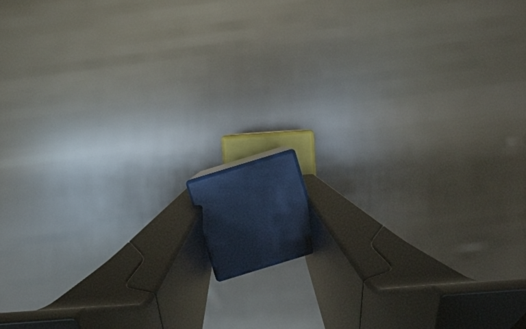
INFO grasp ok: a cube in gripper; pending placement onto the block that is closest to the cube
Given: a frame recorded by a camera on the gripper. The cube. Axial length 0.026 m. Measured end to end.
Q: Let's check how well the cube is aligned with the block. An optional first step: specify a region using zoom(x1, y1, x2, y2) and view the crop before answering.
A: zoom(190, 69, 450, 329)
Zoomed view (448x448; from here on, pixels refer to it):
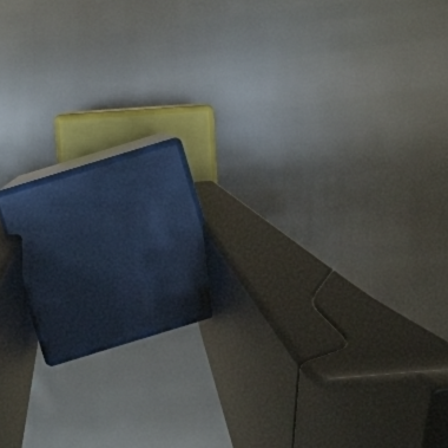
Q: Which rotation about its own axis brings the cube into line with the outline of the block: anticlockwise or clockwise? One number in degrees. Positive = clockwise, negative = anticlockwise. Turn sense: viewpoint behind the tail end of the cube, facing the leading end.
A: +13
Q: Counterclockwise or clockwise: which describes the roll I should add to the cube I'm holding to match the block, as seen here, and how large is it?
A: Clockwise, 13°.
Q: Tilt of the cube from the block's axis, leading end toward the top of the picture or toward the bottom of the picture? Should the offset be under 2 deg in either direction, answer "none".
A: none
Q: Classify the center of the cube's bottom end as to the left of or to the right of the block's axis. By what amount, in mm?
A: 5 mm left
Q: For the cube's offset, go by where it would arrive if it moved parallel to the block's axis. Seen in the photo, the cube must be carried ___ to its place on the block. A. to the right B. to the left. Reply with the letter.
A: A
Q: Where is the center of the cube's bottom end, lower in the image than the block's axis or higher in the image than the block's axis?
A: lower
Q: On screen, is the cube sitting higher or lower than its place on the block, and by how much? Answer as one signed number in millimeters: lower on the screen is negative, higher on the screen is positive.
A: -5 mm
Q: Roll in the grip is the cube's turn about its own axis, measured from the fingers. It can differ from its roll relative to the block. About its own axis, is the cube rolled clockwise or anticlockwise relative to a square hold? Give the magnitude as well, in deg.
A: 13 deg anticlockwise
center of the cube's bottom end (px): [112, 225]
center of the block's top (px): [139, 189]
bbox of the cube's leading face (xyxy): [14, 130, 208, 318]
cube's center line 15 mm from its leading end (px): [112, 240]
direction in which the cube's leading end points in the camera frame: [-0.02, -0.07, 1.00]
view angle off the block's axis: 7 deg
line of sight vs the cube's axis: 8 deg
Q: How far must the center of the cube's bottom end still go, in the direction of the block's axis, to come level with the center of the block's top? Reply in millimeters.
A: Can't tell exactly when looking along the axis: probably 2 to 17 mm. A look from the side would help.
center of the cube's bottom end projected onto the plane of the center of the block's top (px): [112, 218]
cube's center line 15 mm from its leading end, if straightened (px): [111, 241]
